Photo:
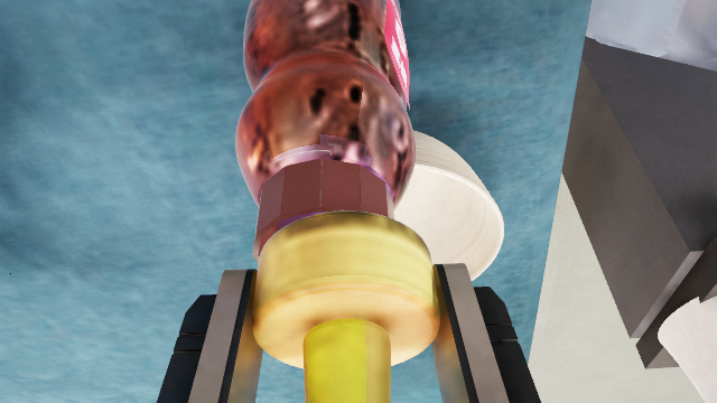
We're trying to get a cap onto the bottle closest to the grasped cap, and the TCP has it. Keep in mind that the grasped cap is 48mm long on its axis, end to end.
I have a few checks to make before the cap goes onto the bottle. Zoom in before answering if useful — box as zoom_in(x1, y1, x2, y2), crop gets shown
zoom_in(160, 73, 490, 403)
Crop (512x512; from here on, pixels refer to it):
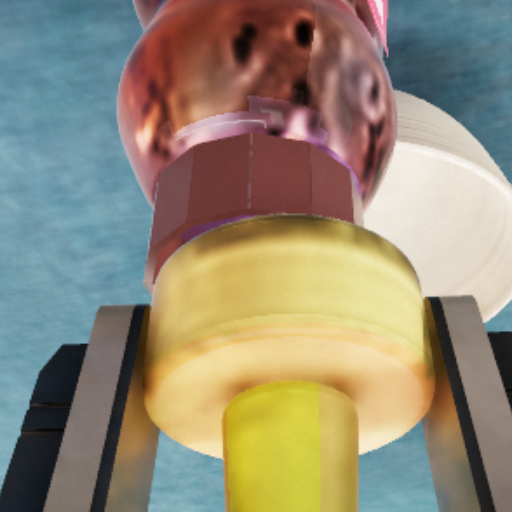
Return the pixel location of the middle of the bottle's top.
(256, 281)
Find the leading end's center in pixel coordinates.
(287, 294)
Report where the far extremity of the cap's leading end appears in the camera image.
(285, 361)
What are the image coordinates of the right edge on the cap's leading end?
(417, 293)
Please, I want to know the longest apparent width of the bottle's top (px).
223 px
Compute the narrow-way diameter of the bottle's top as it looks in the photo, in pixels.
129 px
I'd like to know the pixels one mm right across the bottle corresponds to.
6.4
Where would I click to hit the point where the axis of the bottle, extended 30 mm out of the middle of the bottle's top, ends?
(252, 467)
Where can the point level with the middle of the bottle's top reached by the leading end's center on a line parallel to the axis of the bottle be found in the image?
(287, 280)
